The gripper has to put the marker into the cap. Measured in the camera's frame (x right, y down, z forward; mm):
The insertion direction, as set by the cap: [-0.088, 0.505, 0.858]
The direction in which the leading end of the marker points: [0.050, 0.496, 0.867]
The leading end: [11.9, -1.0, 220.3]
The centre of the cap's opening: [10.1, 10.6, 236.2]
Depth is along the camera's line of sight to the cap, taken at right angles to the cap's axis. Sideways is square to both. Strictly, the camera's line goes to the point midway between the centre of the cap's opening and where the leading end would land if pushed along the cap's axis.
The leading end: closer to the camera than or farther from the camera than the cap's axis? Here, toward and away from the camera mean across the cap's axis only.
Farther
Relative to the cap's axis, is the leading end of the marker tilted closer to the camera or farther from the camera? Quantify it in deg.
Farther, 3 degrees
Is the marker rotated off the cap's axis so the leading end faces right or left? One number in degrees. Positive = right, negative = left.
+8
